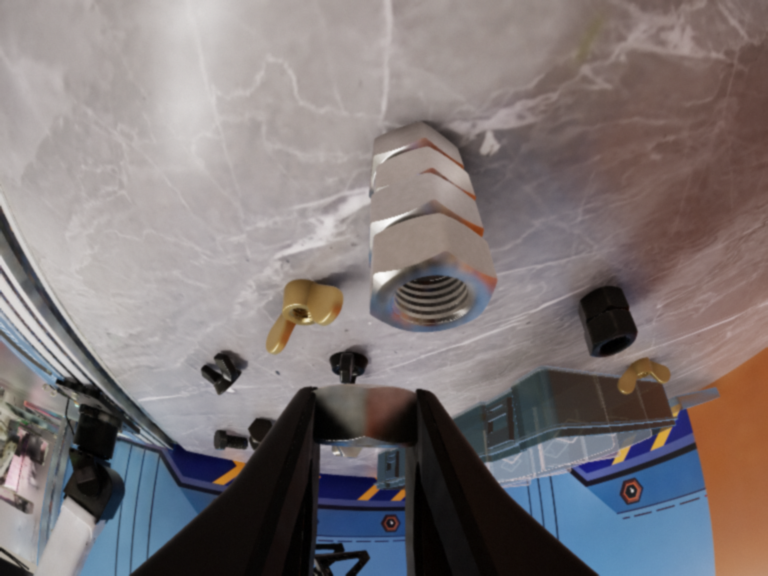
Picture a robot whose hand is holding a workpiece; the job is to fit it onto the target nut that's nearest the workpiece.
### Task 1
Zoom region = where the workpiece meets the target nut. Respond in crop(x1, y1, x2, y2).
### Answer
crop(200, 160, 590, 550)
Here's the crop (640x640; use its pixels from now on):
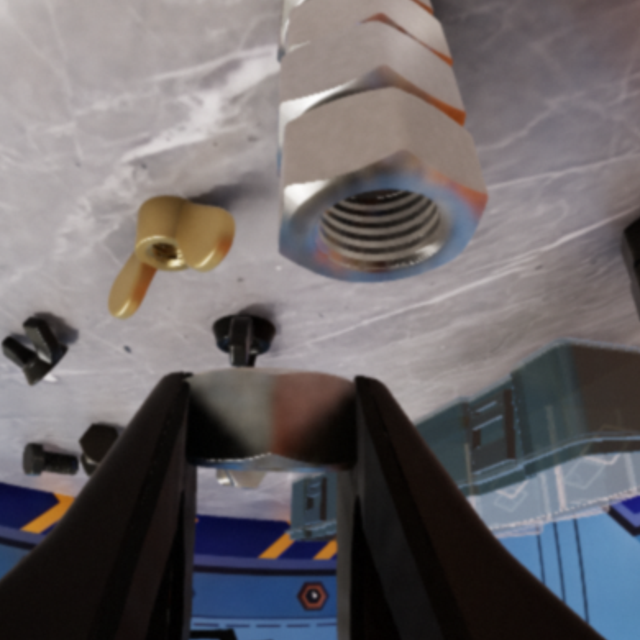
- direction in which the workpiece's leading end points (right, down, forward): [0.02, -0.88, 0.47]
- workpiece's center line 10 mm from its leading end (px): [270, 456]
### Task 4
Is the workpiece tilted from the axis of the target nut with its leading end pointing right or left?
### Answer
right
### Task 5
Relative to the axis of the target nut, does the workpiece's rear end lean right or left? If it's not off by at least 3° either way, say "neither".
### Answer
neither
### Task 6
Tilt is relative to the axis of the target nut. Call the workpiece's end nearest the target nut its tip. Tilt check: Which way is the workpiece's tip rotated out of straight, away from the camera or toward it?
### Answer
The tip is rotated 10° toward the camera.
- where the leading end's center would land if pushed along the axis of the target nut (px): [274, 316]
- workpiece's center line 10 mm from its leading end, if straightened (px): [271, 454]
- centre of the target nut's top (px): [379, 235]
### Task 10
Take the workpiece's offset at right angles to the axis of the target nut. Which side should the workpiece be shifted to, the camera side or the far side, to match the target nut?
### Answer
The camera side, 20 mm.
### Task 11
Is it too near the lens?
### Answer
No
